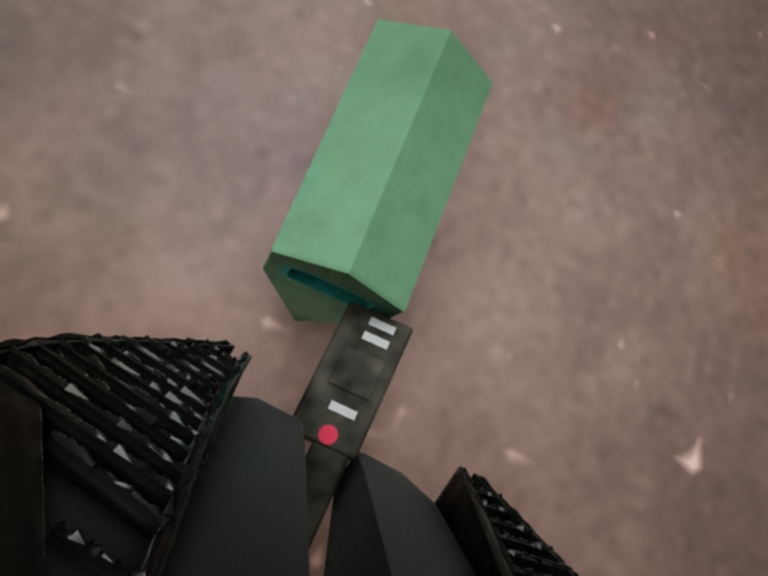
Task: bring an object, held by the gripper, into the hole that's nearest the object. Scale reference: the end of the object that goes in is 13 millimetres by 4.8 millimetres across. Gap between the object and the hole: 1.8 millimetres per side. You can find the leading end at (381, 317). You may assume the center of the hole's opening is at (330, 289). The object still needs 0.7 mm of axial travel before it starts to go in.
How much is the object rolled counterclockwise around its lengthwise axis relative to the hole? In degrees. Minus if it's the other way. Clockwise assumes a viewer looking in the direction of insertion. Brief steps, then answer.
Across its leading end, its midline runs from (349, 303) to (412, 331)
Matched to the hole, that would run from (351, 300) to (410, 333)
So it's rolled about 14° counterclockwise
Answer: 14
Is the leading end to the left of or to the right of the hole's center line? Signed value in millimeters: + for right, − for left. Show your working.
Leading end at (381, 317), hole at (330, 289)
Gap along the axis ≈ 0.7 mm
Pushed straight in, it lands at (382, 313)
Its miss has a component of 57.4 px right
Scale that way ≈ 5.38 px/mm
Offset = 57.4 / 5.38 = 10.7 mm
Answer: 10.7
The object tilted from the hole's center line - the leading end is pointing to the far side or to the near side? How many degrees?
far side, 6 degrees
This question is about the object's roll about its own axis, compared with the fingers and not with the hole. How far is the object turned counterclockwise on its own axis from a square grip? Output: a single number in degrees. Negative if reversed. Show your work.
Across its leading end, its midline runs from (349, 303) to (412, 331)
Square in the fingers, that would run from (351, 300) to (410, 333)
So it's rolled about 15° counterclockwise
Answer: 15
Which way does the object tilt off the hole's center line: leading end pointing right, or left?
right
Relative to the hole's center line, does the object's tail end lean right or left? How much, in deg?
left, 4 degrees
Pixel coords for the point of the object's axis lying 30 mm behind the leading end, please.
(309, 467)
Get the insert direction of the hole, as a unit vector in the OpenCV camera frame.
[0.36, -0.89, 0.28]
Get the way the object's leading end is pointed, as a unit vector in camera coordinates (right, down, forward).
[0.40, -0.83, 0.38]
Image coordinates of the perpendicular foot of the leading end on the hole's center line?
(329, 293)
